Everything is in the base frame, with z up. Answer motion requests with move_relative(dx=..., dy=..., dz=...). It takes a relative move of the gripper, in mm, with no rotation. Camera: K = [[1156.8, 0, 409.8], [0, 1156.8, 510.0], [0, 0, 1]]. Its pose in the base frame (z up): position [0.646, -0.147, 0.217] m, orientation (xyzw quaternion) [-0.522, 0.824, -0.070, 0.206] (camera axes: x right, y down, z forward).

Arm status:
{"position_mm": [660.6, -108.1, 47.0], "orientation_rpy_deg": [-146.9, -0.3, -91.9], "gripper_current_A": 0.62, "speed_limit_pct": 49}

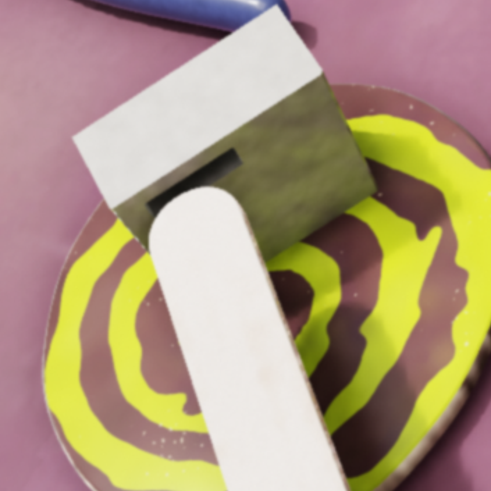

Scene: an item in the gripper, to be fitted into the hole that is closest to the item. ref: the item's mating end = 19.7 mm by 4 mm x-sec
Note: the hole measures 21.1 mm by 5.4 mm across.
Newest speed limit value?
49%
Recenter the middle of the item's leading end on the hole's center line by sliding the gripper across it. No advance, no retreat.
move_relative(dx=0.3, dy=-2.7, dz=-2.2)
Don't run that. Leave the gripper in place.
move_relative(dx=0.0, dy=0.0, dz=0.0)
